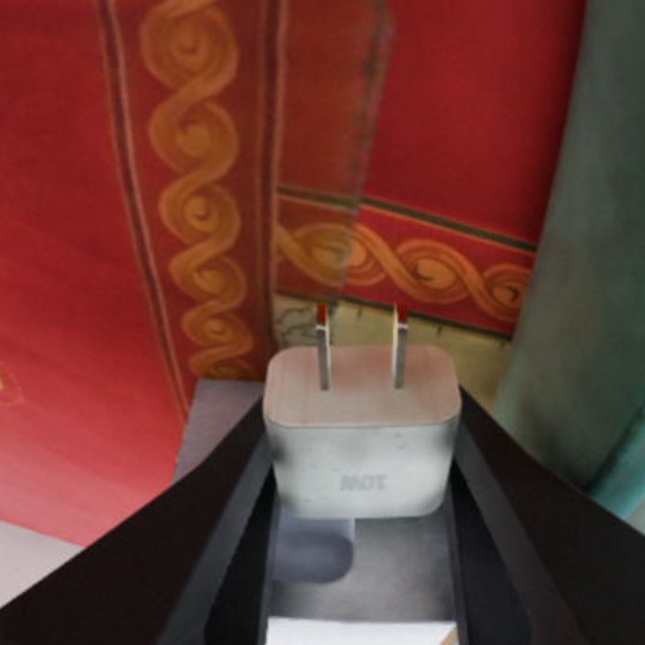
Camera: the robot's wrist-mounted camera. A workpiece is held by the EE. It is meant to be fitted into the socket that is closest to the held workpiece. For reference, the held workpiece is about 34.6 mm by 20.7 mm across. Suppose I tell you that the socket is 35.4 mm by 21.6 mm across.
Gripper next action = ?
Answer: Swing the workpiece's rear end 2° left and 9° towards the camera, pivoting on its leading end. Turn it 3° clockwise, as seen from its rear end. Shift the workpiece 21.3 mm left and 6.6 mm towards the camera. Then guide it straight in.
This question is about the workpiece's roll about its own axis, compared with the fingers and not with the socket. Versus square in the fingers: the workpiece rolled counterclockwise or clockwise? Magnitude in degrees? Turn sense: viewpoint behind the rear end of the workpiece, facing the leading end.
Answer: 1° counterclockwise
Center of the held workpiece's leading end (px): (361, 480)
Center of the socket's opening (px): (272, 533)
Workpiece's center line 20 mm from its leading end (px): (361, 420)
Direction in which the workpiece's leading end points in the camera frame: [0.01, 0.84, 0.54]
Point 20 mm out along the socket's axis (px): (256, 496)
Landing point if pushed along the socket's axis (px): (361, 490)
